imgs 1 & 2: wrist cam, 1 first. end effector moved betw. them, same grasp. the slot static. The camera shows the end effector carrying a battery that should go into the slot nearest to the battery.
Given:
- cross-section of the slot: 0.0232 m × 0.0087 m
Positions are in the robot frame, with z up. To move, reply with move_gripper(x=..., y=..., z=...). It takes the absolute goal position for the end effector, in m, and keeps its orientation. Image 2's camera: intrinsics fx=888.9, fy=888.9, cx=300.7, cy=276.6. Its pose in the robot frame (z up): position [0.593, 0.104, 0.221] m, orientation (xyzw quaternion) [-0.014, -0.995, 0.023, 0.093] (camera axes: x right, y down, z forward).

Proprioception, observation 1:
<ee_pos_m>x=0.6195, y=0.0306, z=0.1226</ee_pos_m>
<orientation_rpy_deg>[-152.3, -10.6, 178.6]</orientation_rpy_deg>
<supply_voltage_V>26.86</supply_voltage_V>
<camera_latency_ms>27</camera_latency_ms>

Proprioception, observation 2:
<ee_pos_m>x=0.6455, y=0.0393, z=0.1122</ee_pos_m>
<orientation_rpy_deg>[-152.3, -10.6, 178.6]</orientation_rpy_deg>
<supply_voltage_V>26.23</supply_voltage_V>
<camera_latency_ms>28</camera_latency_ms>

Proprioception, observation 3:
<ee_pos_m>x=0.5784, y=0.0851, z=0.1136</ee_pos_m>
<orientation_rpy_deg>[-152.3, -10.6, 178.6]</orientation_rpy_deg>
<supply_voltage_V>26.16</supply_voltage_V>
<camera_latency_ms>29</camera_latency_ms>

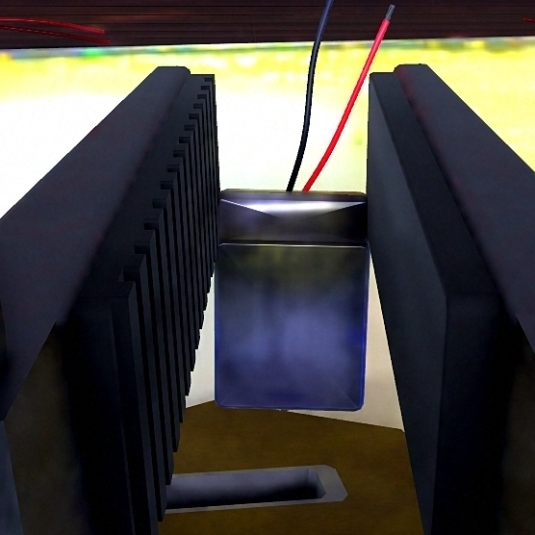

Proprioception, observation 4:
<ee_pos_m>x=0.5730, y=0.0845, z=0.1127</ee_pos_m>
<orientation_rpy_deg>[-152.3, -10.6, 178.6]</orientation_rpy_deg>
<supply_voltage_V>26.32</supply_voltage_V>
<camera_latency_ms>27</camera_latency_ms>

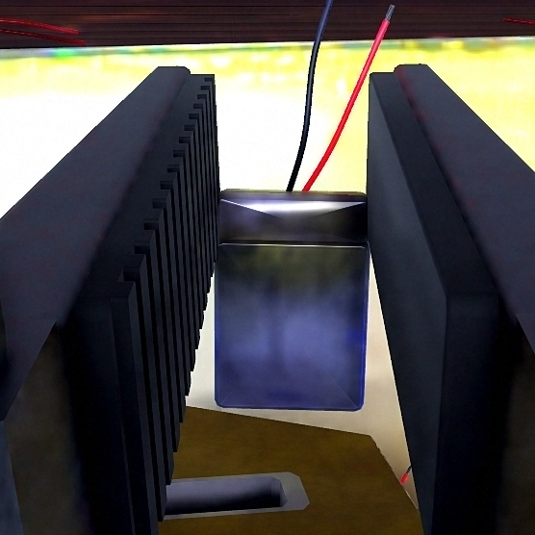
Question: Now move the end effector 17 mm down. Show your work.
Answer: Now at x=0.5730, y=0.0845, z=0.1127
Move by x=0.0000, y=0.0000, z=-0.0170
x: 0.5730 + 0.0000 = 0.5730
y: 0.0845 + 0.0000 = 0.0845
z: 0.1127 - 0.0170 = 0.0957
Answer: move_gripper(x=0.5730, y=0.0845, z=0.0957)
